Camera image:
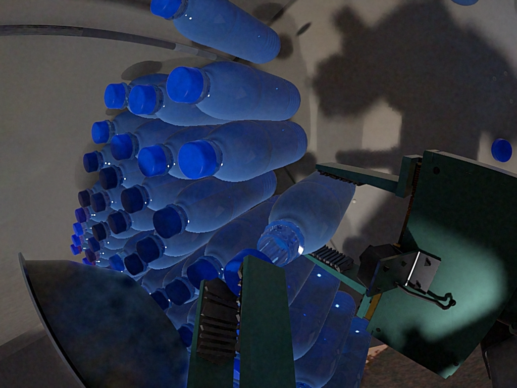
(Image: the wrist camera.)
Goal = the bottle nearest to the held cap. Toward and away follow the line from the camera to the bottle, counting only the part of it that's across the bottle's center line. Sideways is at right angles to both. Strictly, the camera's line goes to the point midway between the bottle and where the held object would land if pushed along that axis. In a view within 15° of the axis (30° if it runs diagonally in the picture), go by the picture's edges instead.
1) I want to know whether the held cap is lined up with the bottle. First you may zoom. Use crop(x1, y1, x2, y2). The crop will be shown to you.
crop(190, 210, 290, 310)
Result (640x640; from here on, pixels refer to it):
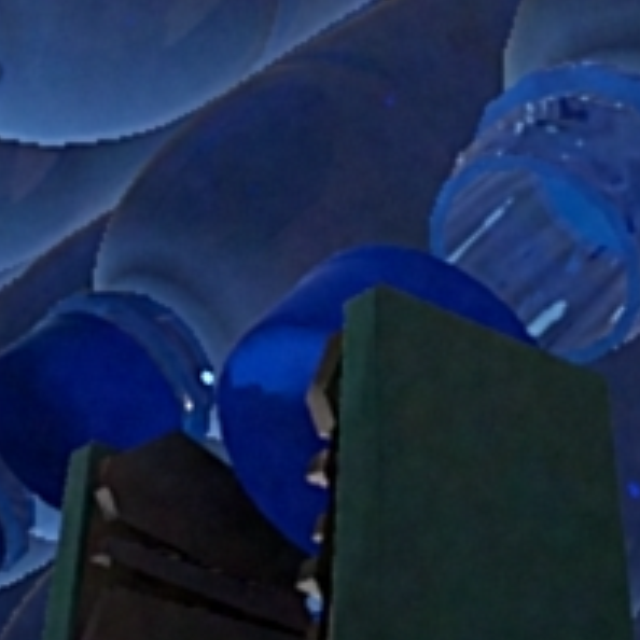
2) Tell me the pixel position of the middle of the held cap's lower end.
(420, 383)
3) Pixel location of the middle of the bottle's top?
(532, 262)
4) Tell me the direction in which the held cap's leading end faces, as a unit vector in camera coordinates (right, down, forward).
[0.49, -0.27, 0.83]
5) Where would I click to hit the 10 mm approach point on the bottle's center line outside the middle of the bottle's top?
(486, 308)
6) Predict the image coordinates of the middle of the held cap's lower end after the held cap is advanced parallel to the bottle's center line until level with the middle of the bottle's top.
(517, 285)
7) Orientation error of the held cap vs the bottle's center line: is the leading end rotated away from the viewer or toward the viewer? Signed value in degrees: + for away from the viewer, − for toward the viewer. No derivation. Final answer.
-1
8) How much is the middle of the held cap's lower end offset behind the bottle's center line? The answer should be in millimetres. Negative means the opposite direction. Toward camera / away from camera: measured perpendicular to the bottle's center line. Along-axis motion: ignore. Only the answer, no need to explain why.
+4
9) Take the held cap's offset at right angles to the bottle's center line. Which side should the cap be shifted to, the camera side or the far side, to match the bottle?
The camera side, 4 mm.
